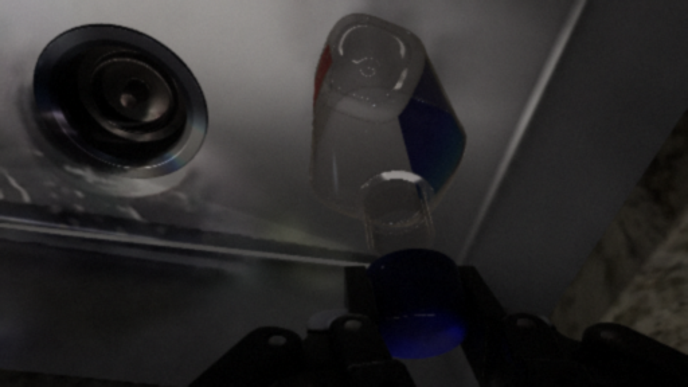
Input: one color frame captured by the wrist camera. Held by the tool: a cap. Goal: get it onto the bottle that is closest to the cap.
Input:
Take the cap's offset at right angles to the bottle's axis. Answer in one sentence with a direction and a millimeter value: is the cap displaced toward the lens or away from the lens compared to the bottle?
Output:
It is displaced 1.9 mm toward the lens.
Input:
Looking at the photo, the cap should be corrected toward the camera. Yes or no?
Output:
No
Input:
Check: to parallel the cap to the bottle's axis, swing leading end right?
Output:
no
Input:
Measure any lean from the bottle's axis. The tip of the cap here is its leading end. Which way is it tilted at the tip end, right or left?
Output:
right
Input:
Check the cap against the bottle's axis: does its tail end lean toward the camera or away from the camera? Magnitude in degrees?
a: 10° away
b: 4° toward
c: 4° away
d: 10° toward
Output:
a
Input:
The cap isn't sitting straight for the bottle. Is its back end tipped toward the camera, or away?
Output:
Away
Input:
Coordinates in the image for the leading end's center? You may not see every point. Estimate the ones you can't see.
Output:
(410, 277)
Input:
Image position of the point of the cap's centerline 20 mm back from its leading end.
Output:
(418, 333)
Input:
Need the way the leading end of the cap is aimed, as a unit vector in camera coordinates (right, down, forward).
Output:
[-0.02, -0.72, 0.70]
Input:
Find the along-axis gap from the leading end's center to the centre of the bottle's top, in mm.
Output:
22.6 mm
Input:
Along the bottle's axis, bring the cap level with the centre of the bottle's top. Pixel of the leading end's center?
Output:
(402, 233)
